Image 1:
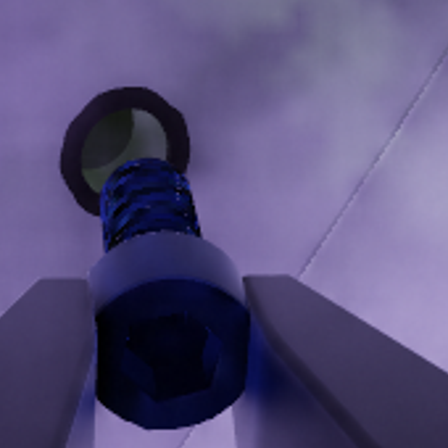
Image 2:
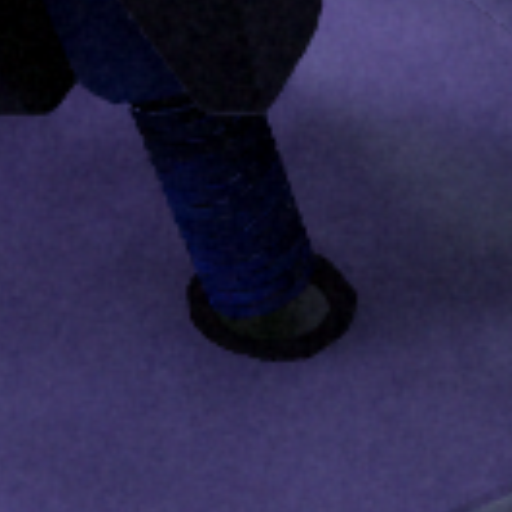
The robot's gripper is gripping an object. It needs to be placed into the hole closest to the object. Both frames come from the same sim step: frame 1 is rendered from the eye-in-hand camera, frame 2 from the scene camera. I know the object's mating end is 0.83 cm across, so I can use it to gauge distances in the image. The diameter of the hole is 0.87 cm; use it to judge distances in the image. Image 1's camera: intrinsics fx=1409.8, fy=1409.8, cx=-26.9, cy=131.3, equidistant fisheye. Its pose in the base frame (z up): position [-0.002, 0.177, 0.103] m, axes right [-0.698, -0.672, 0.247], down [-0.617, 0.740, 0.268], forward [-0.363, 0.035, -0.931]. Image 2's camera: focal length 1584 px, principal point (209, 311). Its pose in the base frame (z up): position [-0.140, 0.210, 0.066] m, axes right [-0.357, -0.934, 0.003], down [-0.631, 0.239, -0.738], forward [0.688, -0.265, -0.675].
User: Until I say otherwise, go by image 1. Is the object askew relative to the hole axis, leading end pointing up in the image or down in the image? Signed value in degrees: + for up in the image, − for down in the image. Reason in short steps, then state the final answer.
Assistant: Leading end at (145, 197)
20 mm back along its center line: (162, 303)
If it were straight, that would be at (237, 278)
The difference has a component of 22.2 px down in the image
At about 12.0 px/mm, that's 22.2 / 12.0 = 1.8 mm
Its tail end leans asin(1.8 / 20) = 5° that way, so its leading end points up in the image
So: 5
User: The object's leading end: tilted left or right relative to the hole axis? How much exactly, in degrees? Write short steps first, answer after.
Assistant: Leading end at (145, 197)
20 mm back along its center line: (162, 303)
If it were straight, that would be at (237, 278)
The difference has a component of 69.1 px left
At about 11.98 px/mm, that's 69.1 / 11.98 = 5.8 mm
Its tail end leans asin(5.8 / 20) = 17° that way, so its leading end points right
So: 17° right
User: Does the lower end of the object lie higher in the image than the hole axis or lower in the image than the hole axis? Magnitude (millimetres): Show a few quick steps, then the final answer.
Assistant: Leading end at (145, 197), hole at (126, 155)
Gap along the axis ≈ 4.3 mm
Pushed straight in, it lands at (128, 183)
Its miss has a component of 28.0 px down in the image
Scale that way ≈ 10.35 px/mm
Offset = 28.0 / 10.35 = 2.7 mm
So: 2.7 mm lower
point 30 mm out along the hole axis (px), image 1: (267, 271)
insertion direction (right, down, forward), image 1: [-0.25, -0.27, 0.93]
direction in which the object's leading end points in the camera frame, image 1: [0.04, -0.36, 0.93]
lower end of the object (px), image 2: (261, 279)
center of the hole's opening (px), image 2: (270, 300)
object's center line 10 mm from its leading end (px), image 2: (220, 170)
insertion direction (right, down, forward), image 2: [0.00, 0.74, 0.68]
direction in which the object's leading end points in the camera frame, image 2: [0.30, 0.73, 0.61]
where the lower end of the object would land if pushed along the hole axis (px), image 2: (259, 323)
